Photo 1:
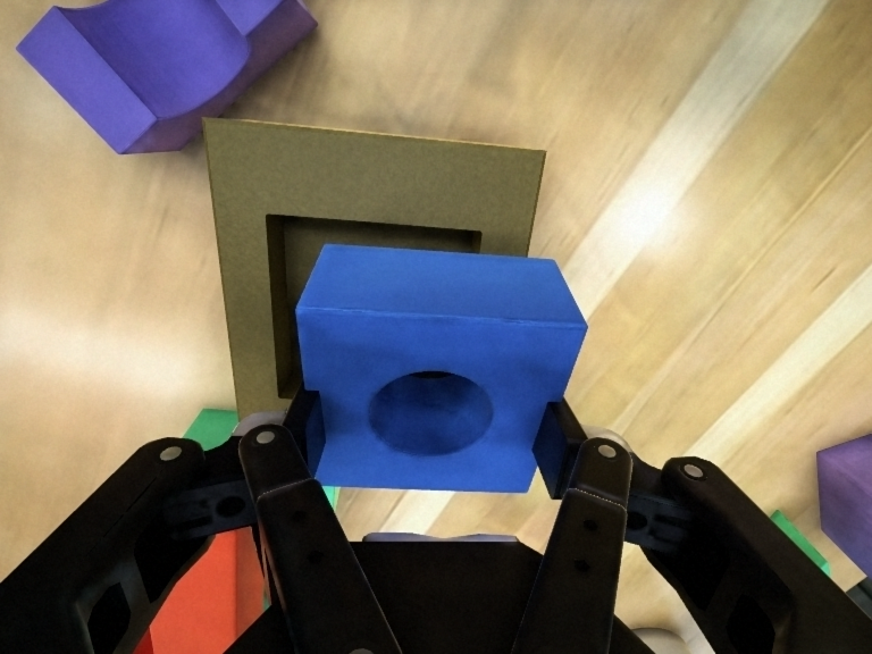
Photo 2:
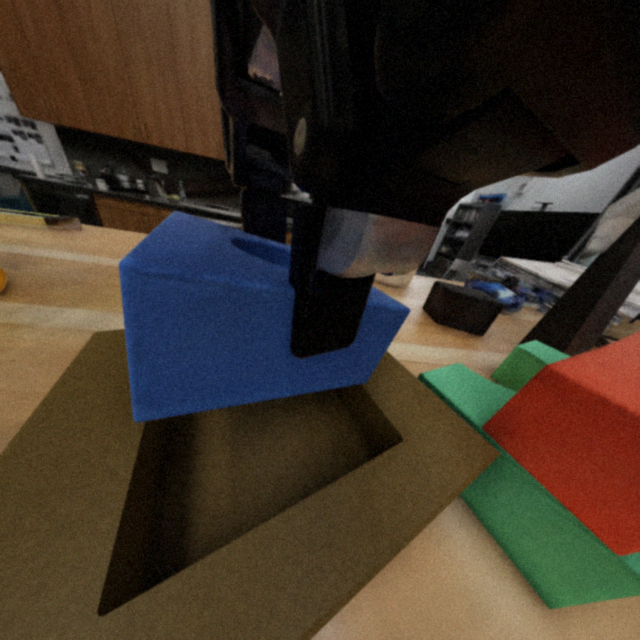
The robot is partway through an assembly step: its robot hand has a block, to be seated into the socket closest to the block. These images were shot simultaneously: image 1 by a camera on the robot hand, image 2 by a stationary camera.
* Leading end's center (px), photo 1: (432, 341)
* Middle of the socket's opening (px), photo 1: (372, 321)
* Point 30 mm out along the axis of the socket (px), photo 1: (364, 358)
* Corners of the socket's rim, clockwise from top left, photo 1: (264, 213), (482, 231), (458, 407), (278, 398)
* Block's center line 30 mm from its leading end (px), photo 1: (433, 400)
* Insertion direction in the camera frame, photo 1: [-0.04, -0.42, 0.91]
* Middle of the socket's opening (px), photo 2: (268, 385)
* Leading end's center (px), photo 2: (262, 333)
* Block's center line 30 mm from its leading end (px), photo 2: (278, 273)
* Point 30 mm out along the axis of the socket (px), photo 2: (270, 323)
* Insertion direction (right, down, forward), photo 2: [-0.16, 0.85, 0.50]
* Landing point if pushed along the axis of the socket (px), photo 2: (262, 348)
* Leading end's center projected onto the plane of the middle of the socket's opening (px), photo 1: (431, 331)
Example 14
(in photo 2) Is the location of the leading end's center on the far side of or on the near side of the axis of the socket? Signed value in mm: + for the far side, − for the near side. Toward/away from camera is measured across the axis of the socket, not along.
23.0
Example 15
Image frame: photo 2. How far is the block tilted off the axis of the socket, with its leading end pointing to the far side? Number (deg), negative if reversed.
-3
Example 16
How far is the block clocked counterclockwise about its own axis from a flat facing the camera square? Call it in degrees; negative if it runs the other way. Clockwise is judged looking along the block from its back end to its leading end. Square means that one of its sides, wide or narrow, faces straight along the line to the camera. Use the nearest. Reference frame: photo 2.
21
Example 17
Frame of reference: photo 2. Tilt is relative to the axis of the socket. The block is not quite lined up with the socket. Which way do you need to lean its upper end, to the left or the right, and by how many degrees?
To the left, 12°
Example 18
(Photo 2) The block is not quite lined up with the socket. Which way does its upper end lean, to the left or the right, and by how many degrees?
To the right, 12°
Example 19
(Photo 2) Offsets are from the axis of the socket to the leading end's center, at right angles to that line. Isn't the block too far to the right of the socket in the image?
No
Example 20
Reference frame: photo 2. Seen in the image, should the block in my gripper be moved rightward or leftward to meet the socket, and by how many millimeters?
Rightward, 2.9 mm
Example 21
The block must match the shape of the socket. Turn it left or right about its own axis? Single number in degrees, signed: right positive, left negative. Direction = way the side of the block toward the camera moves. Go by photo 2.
-1
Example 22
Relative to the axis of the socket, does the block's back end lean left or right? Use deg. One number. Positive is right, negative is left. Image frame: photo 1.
0
